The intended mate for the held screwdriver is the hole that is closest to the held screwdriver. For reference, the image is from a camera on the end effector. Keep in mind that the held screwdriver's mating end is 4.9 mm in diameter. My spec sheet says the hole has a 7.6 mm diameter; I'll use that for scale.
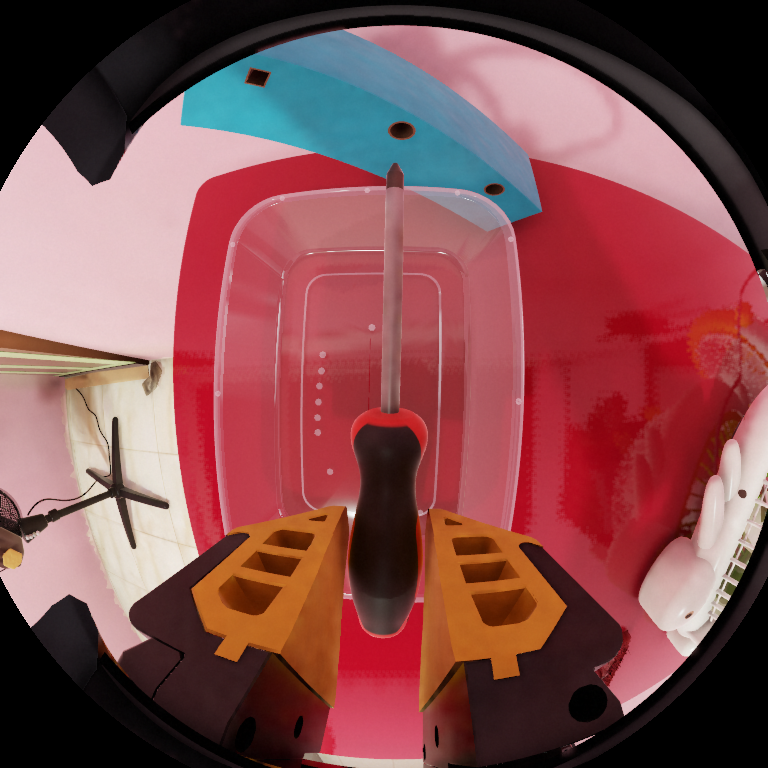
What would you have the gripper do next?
Swing the held screwdriver's back end 10° to the near side, pivoting on its leading end. Shift the held screwdriver 0.002 m right and 0.007 m to the far side. Then slide it straight in.
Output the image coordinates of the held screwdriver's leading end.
[395, 163]
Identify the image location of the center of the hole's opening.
[401, 130]
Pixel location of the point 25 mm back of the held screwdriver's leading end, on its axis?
[393, 244]
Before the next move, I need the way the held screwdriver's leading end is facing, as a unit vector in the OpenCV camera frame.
[0.02, -0.98, -0.17]
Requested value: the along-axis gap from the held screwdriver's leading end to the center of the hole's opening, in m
0.023
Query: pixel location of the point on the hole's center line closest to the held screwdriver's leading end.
[401, 177]
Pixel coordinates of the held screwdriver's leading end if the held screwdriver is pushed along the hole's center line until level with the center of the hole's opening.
[395, 116]
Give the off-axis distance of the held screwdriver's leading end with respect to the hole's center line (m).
0.007
